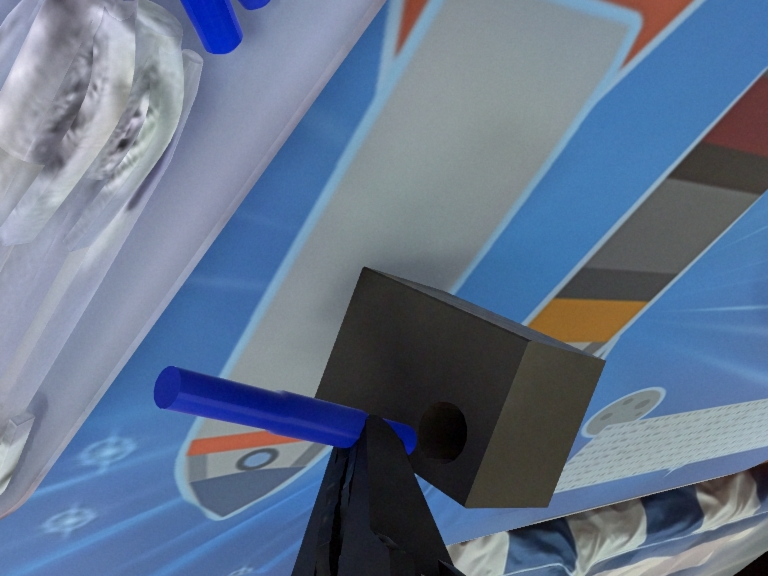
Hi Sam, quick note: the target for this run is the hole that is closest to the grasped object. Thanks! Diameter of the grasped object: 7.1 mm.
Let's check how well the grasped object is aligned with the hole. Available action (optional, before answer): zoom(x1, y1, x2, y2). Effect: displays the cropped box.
zoom(250, 290, 530, 570)
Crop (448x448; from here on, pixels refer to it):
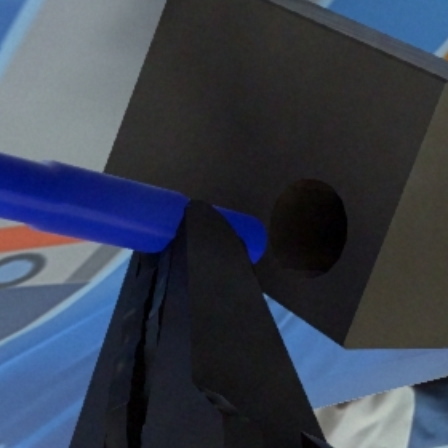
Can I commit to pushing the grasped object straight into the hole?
No. Swing the grasped object's rear end 5 degrees toward the bottom of the picture and 3 degrees further from the camera, pivoting on its leading end. Shift the grasped object 2 mm toward the top of the picture. Then slide it straight in.
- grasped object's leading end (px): (252, 242)
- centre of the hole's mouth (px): (307, 228)
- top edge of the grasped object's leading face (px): (255, 217)
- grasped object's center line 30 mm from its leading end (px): (76, 202)
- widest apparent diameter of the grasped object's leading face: 51 px
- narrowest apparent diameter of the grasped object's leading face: 39 px
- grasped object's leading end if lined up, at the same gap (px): (254, 222)
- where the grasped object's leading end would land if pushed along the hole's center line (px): (305, 246)
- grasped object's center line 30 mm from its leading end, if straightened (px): (63, 226)
